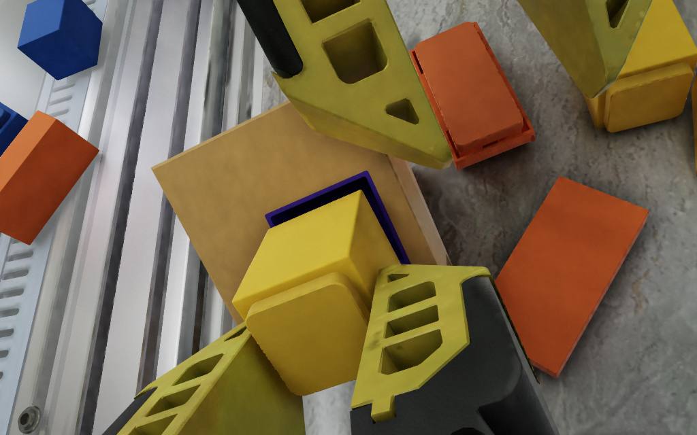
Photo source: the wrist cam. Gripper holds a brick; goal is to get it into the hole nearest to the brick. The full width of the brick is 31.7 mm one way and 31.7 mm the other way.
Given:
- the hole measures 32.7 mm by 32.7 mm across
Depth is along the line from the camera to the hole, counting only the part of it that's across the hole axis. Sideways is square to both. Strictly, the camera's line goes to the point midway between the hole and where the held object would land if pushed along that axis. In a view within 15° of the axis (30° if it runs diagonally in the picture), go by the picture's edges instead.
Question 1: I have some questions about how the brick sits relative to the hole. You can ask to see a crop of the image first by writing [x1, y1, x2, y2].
[170, 130, 470, 430]
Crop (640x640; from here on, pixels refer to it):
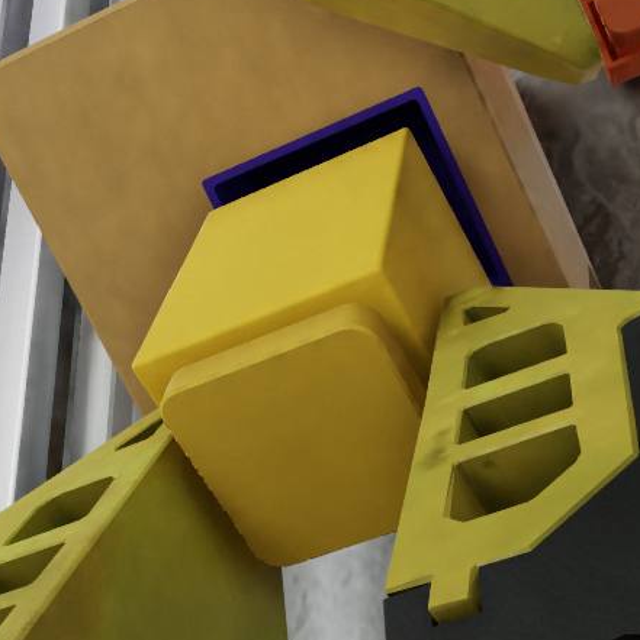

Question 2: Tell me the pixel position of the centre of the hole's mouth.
(361, 244)

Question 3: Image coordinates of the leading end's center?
(357, 262)

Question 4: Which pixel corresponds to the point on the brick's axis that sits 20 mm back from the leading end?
(339, 339)

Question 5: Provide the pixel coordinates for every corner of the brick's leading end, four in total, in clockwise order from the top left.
(207, 212), (408, 125), (506, 311), (312, 384)

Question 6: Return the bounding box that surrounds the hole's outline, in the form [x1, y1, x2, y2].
[212, 97, 511, 378]

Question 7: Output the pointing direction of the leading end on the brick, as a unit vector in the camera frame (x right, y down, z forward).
[0.10, -0.43, 0.90]

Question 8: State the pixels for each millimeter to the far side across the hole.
6.5

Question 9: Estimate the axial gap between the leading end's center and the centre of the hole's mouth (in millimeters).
3.0 mm

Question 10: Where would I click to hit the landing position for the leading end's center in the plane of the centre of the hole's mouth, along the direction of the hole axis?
(361, 255)

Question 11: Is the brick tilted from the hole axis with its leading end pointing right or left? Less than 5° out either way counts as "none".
Left

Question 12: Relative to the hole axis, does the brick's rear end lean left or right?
Right

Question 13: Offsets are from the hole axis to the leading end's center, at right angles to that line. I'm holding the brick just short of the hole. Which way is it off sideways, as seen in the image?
Right.

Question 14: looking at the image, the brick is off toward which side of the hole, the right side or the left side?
the right side

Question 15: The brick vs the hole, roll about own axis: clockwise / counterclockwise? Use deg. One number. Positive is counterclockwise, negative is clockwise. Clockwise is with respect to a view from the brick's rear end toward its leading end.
0

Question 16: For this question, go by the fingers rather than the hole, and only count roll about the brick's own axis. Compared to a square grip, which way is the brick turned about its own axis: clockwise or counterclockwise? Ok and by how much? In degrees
Counterclockwise, 1°

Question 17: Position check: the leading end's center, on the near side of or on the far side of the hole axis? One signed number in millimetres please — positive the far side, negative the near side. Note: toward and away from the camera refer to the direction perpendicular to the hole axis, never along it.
+1.5

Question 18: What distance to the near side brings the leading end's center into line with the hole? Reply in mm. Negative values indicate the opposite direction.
+1.5

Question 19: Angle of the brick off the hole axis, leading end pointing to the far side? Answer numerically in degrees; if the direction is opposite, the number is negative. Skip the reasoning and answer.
-7

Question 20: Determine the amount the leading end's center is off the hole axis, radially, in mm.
1.7 mm
